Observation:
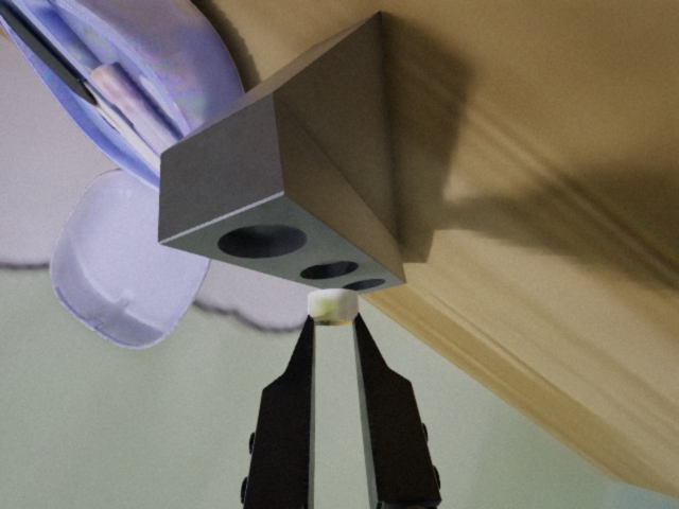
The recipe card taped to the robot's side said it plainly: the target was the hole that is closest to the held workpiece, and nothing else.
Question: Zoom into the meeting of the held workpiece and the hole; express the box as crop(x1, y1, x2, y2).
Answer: crop(270, 240, 390, 360)
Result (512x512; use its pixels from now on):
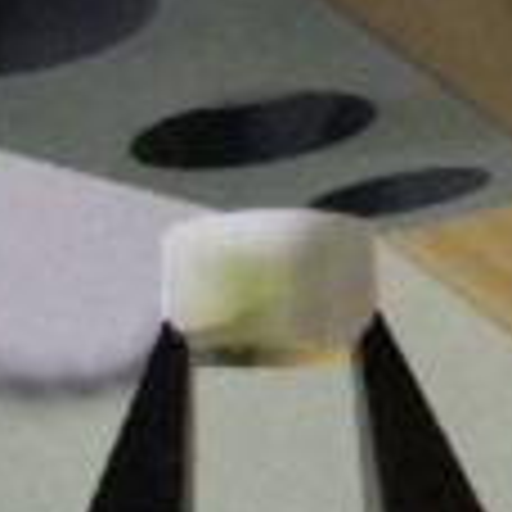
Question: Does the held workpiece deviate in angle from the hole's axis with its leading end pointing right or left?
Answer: right
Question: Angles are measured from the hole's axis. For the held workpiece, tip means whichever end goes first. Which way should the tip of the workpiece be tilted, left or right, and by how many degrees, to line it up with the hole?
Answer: Left, 7 degrees
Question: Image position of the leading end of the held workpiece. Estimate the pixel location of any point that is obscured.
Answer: (269, 235)
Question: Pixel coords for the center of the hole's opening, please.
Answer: (254, 133)
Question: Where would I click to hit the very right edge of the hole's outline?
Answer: (378, 113)
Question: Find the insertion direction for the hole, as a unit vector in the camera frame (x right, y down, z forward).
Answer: [-0.16, -0.94, 0.31]
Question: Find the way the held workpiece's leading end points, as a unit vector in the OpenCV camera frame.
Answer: [-0.04, -0.94, 0.35]
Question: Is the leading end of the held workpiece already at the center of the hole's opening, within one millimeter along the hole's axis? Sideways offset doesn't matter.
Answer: no
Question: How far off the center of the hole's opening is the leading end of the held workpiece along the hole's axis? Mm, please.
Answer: 10 mm
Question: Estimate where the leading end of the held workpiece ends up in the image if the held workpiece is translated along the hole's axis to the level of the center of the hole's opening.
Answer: (253, 135)
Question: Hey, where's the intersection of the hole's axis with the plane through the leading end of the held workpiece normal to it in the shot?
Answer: (270, 234)
